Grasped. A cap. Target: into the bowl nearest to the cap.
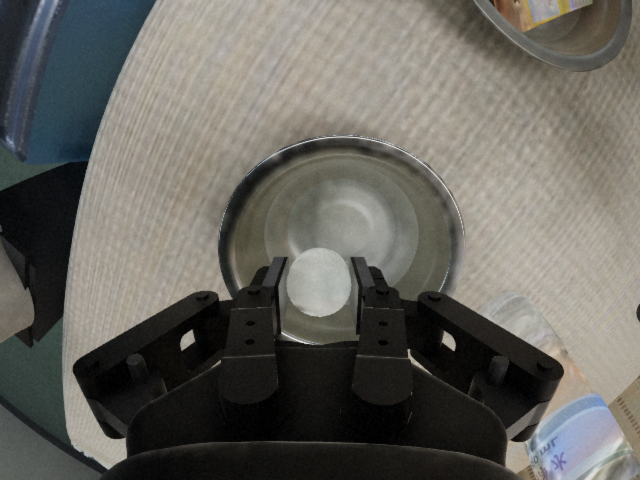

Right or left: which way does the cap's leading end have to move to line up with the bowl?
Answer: right

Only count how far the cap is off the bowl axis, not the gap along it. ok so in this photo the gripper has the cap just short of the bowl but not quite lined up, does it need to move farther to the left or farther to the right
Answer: farther to the right

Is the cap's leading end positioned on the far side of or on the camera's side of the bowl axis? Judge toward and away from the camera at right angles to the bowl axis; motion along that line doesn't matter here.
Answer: far side

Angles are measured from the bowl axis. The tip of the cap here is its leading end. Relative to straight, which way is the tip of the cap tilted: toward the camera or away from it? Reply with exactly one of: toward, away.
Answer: away

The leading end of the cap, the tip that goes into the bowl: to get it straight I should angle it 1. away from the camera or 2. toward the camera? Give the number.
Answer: 2

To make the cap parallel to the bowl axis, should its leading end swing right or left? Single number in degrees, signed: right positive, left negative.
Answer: +1
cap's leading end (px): (319, 278)
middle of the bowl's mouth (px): (342, 266)
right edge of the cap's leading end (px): (349, 278)
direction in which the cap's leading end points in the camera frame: [0.02, -0.11, 0.99]
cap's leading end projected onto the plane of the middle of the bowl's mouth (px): (319, 268)
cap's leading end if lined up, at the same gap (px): (343, 276)
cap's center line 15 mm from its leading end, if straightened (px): (317, 295)
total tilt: 18 degrees
